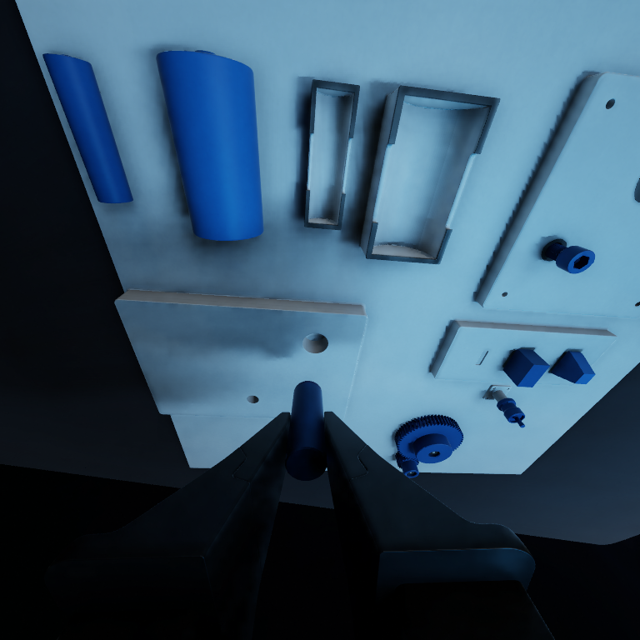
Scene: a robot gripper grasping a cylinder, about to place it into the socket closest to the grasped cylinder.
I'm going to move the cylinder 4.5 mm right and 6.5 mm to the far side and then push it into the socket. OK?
Not yet. That move goes the wrong way. Swing the cylinder's back end 18° to the far side, pivoting on its leading end. Shift the cylinder 4.5 mm right and 6.5 mm to the near side. Then guide it straight in.
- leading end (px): [307, 392]
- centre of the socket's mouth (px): [315, 343]
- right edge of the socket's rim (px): [328, 343]
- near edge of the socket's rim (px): [315, 333]
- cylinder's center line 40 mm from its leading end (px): [306, 447]
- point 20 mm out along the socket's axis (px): [315, 365]
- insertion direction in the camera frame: [-0.03, -0.55, 0.83]
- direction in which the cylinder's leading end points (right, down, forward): [-0.03, -0.27, 0.96]
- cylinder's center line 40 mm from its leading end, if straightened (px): [306, 467]
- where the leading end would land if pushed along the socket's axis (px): [308, 351]
